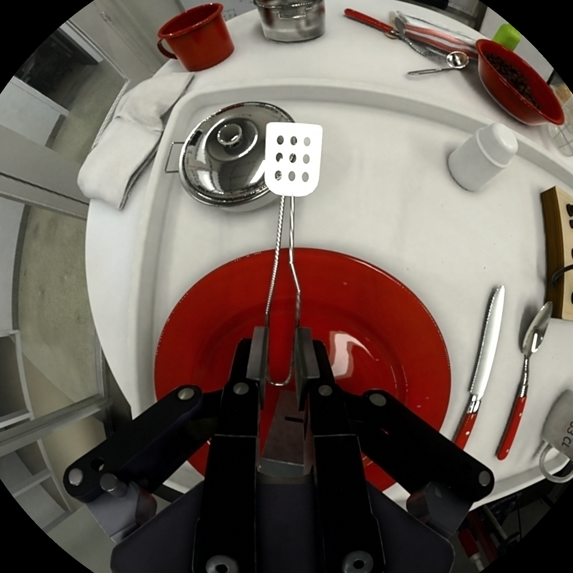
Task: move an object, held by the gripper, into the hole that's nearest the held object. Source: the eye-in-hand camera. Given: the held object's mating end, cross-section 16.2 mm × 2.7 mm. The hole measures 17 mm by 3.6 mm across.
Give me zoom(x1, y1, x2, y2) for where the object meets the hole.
zoom(190, 280, 360, 450)
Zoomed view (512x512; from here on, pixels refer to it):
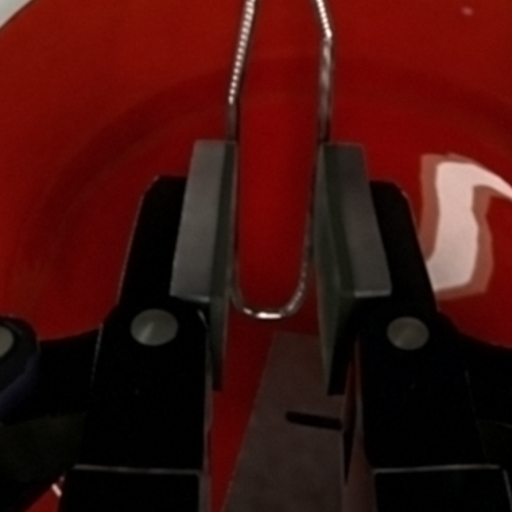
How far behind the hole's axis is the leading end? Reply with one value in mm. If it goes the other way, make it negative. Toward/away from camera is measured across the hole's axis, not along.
4.8
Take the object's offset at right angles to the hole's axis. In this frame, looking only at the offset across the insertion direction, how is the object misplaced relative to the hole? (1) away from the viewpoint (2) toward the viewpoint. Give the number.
1
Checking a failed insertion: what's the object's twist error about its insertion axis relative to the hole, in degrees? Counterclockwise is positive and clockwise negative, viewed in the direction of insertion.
10°
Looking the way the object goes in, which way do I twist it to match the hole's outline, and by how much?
Clockwise, 10°
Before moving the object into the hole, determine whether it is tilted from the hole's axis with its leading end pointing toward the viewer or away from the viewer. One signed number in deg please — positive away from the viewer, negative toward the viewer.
-1
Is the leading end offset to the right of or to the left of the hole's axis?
left
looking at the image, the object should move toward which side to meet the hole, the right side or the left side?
the right side
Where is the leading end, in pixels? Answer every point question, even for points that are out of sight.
(265, 318)
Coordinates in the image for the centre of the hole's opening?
(325, 422)
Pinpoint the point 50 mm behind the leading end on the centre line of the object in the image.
(283, 75)
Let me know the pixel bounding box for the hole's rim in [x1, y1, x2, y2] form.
[284, 411, 366, 432]
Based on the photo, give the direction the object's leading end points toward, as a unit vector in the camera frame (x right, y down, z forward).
[-0.07, 0.96, 0.26]
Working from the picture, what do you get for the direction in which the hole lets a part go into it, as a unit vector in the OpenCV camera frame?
[-0.08, 0.96, 0.28]
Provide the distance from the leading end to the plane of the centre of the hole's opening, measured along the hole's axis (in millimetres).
23.1 mm
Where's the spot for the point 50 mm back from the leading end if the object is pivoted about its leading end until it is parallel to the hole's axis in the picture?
(284, 78)
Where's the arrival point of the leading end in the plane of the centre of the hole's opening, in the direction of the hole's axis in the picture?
(258, 398)
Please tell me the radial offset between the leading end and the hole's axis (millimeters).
14.9 mm
